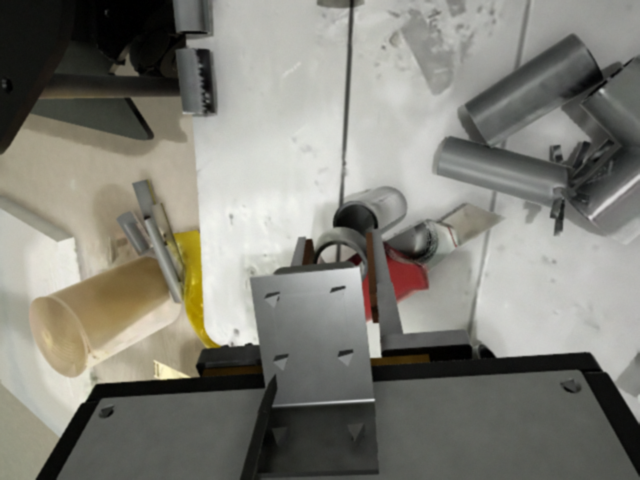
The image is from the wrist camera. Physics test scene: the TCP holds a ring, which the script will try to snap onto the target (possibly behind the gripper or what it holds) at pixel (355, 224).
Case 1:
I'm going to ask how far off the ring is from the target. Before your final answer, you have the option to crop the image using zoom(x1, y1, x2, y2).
zoom(280, 160, 420, 300)
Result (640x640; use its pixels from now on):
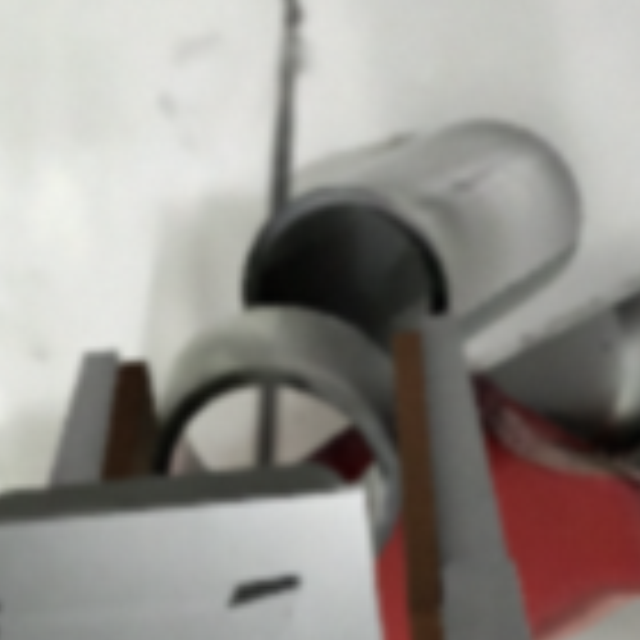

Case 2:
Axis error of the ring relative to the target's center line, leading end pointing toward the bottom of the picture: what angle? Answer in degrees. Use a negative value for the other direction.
-3

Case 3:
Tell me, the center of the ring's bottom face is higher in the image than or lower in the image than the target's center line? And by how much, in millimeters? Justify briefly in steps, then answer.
Leading end at (284, 413), target at (343, 296)
Gap along the axis ≈ 13.8 mm
Pushed straight on, it lands at (332, 376)
Its miss has a component of 81.5 px toward the bottom of the picture
Scale that way ≈ 8.39 px/mm
Offset = 81.5 / 8.39 = 9.7 mm
Answer: Lower, 9.7 mm

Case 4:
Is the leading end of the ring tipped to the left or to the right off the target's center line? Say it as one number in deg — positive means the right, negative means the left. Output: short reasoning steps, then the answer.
Leading end at (284, 413)
10 mm back along its center line: (279, 450)
If it were straight, that would be at (246, 442)
The difference has a component of 31.4 px to the right
At about 8.88 px/mm, that's 31.4 / 8.88 = 3.5 mm
Its rear end leans asin(3.5 / 10) = 20° that way, so its leading end points to the left
Answer: -20

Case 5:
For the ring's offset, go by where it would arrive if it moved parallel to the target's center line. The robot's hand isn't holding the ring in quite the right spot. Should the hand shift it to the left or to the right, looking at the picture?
It should shift it to the right.
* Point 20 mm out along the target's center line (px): (271, 344)
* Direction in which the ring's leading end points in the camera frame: [0.09, -0.37, 0.93]
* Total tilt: 21°
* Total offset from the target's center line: 9.8 mm
